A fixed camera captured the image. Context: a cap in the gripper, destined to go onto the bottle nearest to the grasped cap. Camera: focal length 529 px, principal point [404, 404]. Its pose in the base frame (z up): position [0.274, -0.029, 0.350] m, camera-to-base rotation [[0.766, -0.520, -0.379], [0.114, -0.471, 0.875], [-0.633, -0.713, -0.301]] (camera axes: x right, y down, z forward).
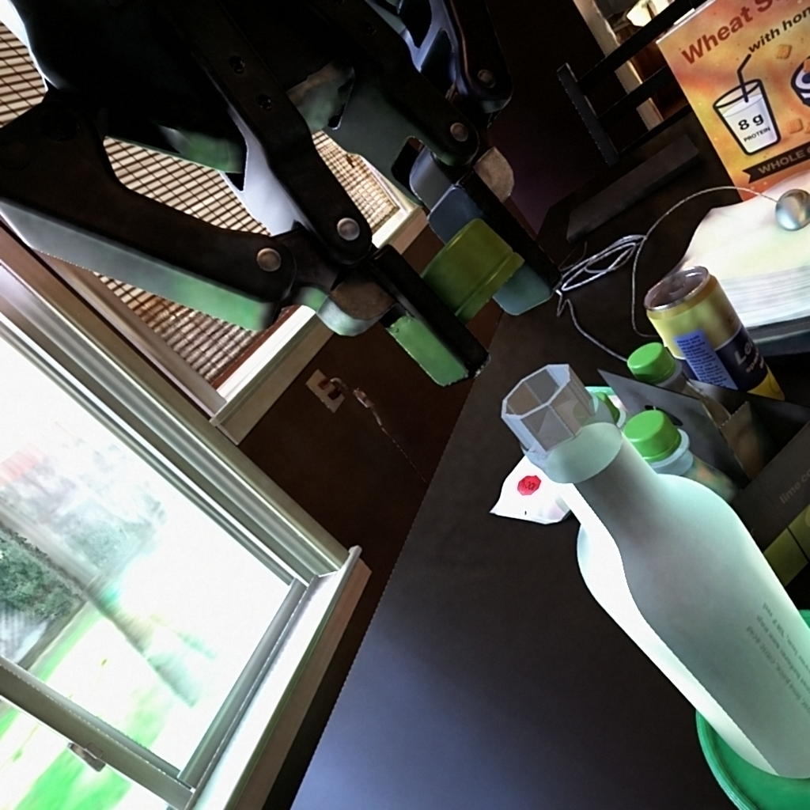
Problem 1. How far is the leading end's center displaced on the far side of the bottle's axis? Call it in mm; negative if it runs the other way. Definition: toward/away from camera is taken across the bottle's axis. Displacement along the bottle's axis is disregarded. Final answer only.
3

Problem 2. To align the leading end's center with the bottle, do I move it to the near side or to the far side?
near side

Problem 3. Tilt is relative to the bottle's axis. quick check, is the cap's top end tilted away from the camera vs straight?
yes

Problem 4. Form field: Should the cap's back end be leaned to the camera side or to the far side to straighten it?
The back end should be leaned 14° to the camera side.

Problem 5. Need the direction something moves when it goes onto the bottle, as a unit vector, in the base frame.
[0.00, 0.00, -1.00]

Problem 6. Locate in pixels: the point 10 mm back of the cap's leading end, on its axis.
[458, 274]

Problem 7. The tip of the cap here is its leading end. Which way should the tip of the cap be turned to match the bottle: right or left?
Left

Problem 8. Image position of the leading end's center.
[486, 301]

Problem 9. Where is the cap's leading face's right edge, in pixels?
[525, 260]

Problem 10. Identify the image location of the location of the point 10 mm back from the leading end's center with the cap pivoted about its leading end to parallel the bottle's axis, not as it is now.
[462, 271]

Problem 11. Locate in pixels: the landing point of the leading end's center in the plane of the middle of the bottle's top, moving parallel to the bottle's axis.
[543, 377]

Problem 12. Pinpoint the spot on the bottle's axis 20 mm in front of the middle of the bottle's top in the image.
[490, 334]

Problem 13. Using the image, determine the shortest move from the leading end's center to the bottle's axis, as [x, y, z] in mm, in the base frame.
[-3.5, -4.0, 0.0]

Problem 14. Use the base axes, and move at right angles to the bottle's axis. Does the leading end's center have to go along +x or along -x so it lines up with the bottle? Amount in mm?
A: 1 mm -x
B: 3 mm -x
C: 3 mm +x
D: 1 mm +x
B

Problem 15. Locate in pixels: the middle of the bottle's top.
[534, 390]

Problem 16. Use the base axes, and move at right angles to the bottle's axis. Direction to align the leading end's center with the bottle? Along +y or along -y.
-y

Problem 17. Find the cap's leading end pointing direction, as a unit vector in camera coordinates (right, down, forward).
[0.73, 0.68, 0.04]

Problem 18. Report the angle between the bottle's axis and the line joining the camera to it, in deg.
65

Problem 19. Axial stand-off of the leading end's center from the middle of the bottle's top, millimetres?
27 mm

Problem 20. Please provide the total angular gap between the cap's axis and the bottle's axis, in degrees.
16
